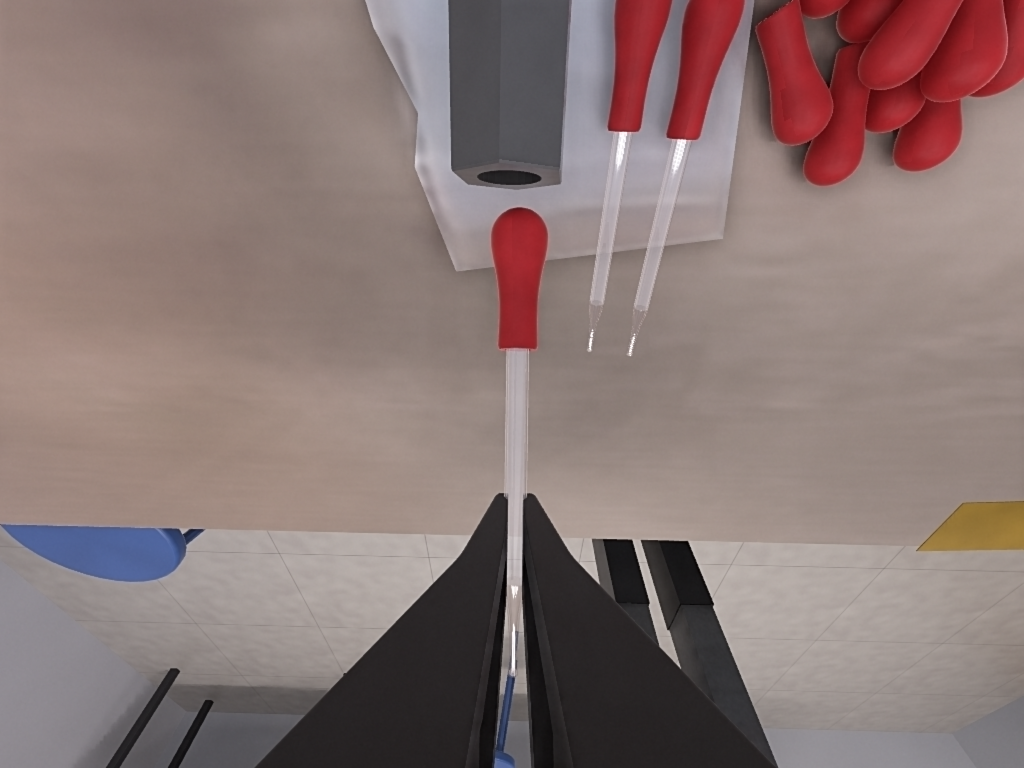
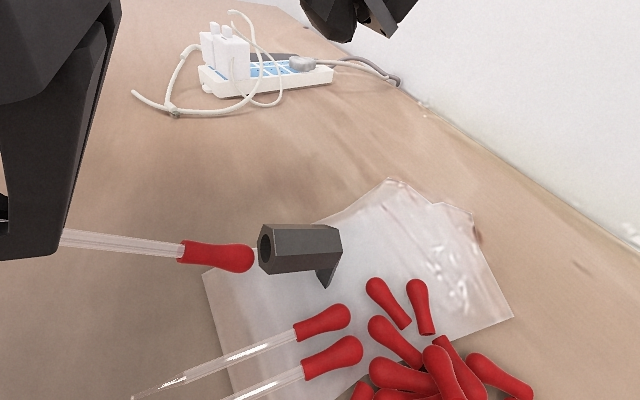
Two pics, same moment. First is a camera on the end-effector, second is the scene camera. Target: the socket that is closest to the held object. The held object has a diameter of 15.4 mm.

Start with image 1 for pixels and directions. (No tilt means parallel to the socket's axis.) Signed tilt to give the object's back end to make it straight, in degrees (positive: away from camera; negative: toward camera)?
+18°
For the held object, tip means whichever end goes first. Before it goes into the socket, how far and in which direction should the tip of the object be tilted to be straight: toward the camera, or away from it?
18° toward the camera
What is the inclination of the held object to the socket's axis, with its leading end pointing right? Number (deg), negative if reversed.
-1
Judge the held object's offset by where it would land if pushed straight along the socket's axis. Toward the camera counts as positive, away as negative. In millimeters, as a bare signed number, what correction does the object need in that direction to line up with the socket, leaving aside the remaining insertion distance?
6.0
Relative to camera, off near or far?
Far
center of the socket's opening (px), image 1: [509, 178]
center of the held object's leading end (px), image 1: [519, 210]
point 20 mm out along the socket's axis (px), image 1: [507, 262]
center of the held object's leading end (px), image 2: [252, 259]
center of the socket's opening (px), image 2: [265, 248]
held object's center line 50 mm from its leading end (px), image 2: [149, 247]
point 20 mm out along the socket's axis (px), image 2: [228, 250]
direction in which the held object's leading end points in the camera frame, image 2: [0.65, 0.27, 0.71]
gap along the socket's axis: 6.5 mm
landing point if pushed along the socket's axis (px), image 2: [263, 259]
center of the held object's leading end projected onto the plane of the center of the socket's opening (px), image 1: [520, 183]
